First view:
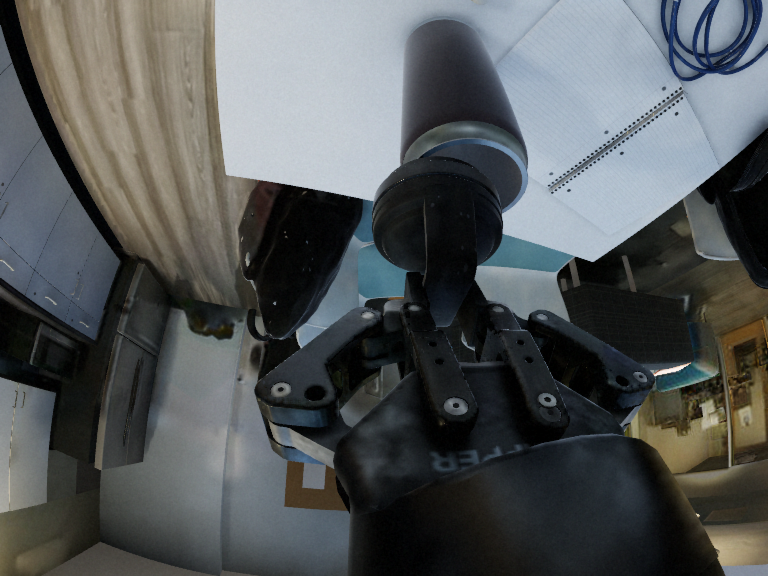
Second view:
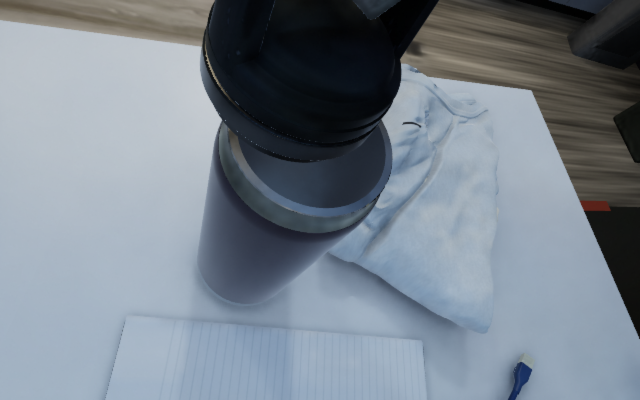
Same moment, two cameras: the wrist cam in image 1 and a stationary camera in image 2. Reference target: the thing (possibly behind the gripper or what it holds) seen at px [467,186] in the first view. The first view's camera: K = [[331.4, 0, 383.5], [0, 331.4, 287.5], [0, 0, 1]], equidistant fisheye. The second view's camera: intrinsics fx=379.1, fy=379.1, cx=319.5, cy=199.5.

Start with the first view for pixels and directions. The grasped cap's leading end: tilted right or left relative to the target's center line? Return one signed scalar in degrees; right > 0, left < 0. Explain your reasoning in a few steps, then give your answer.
Leading end at [436, 199]
50 mm back along its center line: [439, 266]
If it were straight, that would be at [438, 269]
The difference has a component of 0.9 px right
At about 1.84 px/mm, that's 0.9 / 1.84 = 0.5 mm
Its rear end leans asin(0.5 / 50) = 1° that way, so its leading end points left
Final answer: -1
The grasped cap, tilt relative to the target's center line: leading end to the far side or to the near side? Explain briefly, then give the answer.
Leading end at [436, 199]
50 mm back along its center line: [439, 266]
If it were straight, that would be at [438, 269]
The difference has a component of 2.9 px to the near side
At about 0.9 px/mm, that's 2.9 / 0.9 = 3.2 mm
Its rear end leans asin(3.2 / 50) = 4° that way, so its leading end points to the far side
Final answer: Far side
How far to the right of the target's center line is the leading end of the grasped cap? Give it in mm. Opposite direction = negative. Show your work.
Leading end at [436, 199], target at [467, 186]
Gap along the axis ≈ 7.1 mm
Pushed straight in, it lands at [435, 191]
Its miss has a component of 32.3 px left
Scale that way ≈ 1.58 px/mm
Offset = 32.3 / 1.58 = 20.4 mm
Final answer: -20.4
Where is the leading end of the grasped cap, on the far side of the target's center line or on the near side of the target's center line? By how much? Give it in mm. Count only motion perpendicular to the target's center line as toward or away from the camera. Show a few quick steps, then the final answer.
The first view: leading end at [436, 199], target at [467, 186]
The second view: leading end at [289, 93], target at [315, 136]
Let g be the gap along the axis, d the offset away from the first view's camera, and s the offset to the right in the first view
s ≈ -20.5 mm
In the first view it looks 6.3 mm out along the axis: 0.74 g + 0.68 d + 0.04 s = 6.3
In the second view it looks 10.0 mm out along the axis: 0.62 g - 0.69 d - 0.37 s = 10.0
Solving: g = 7.0 mm, d = 2.8 mm
Final answer: Far side, 2.8 mm
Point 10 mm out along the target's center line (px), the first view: [469, 198]
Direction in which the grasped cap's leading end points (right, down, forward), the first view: [0.06, -0.87, 0.48]
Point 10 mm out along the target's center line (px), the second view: [323, 123]
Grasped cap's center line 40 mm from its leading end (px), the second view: [324, 20]
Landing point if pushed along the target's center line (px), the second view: [285, 103]
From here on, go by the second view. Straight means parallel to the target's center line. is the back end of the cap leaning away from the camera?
yes
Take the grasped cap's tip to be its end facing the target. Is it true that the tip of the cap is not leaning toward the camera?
No
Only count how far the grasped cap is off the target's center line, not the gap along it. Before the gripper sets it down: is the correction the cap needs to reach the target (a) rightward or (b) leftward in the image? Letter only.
a
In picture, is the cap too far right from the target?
No
